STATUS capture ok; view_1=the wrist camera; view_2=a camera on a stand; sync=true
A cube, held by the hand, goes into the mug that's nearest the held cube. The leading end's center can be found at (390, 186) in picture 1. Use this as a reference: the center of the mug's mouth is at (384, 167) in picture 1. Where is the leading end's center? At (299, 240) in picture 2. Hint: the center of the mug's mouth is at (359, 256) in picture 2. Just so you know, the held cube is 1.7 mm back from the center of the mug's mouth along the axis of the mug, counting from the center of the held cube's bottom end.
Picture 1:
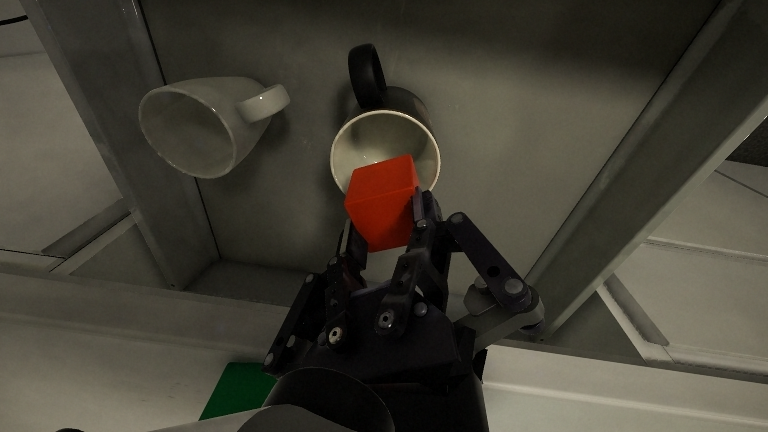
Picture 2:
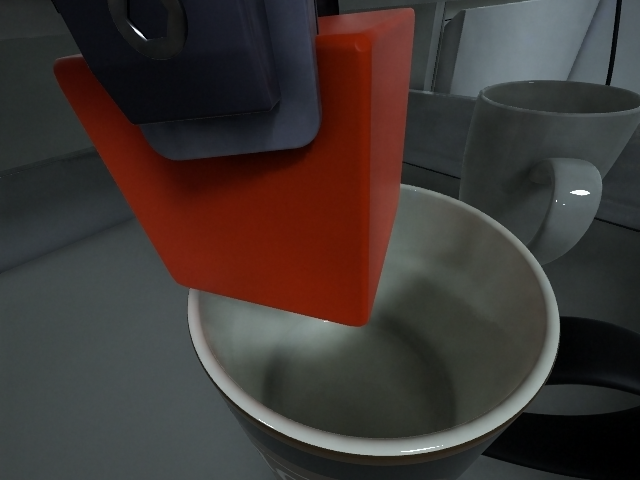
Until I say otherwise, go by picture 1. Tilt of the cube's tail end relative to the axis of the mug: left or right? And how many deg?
2° right
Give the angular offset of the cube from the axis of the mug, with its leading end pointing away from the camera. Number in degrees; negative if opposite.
-1
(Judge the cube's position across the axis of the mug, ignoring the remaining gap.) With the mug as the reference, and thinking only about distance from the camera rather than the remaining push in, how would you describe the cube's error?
Further from the camera than the target
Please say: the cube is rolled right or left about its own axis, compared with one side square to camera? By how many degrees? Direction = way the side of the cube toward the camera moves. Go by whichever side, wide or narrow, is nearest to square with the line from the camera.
19° left
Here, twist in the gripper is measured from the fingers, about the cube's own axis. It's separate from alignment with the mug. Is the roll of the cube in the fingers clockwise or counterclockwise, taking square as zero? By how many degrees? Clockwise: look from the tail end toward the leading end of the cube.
14° clockwise
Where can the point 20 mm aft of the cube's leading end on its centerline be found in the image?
(389, 200)
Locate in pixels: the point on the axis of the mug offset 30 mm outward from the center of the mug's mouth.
(381, 185)
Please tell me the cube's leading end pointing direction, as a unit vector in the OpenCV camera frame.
[0.04, -0.62, 0.79]
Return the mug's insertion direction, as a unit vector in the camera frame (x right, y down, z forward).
[0.07, -0.59, 0.80]
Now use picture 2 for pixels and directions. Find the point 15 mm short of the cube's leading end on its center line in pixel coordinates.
(291, 195)
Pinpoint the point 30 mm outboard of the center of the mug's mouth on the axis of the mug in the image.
(363, 150)
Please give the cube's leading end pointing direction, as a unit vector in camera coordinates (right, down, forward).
[0.10, 0.77, 0.63]
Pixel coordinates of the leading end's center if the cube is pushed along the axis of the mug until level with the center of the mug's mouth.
(299, 245)
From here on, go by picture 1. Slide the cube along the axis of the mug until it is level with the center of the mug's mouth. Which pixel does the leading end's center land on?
(390, 185)
